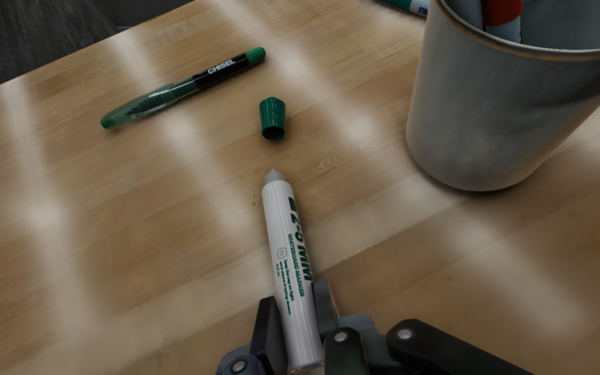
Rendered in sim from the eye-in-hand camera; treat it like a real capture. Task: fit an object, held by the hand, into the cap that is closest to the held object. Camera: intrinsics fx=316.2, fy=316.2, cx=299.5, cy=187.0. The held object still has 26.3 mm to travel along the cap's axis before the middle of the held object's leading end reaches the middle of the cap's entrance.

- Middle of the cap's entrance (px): (273, 133)

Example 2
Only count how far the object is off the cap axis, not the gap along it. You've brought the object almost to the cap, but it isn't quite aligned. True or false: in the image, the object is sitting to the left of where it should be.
True
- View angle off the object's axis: 49.8°
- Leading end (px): (272, 168)
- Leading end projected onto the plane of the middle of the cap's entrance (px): (271, 133)

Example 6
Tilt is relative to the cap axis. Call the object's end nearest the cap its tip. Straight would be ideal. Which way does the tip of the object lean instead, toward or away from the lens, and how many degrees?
Away from the lens, 9.1°

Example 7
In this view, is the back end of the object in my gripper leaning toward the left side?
No

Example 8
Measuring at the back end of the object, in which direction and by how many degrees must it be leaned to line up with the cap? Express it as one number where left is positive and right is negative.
+6.7°
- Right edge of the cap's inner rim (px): (284, 133)
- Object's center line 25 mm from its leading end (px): (279, 202)
